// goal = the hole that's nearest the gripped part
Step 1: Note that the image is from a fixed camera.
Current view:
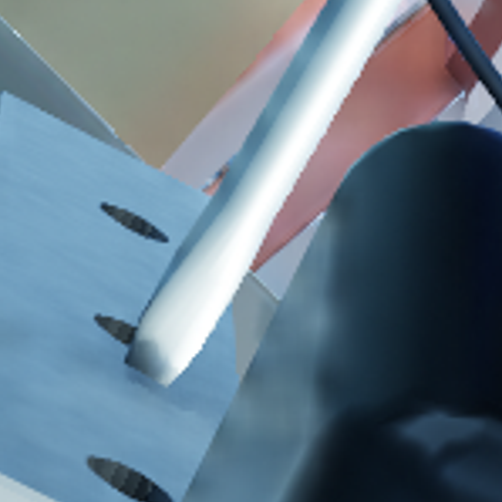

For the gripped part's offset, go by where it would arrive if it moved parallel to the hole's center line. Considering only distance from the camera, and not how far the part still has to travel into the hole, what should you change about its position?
Move it farther from the camera
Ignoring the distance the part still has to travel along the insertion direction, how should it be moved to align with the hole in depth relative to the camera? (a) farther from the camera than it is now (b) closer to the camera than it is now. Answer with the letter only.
a
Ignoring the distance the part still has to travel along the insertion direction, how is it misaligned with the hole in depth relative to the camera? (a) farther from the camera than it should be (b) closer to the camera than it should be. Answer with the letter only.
b
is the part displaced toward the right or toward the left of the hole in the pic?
toward the right
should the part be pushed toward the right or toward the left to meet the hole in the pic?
toward the left
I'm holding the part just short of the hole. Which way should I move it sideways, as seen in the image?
Left.
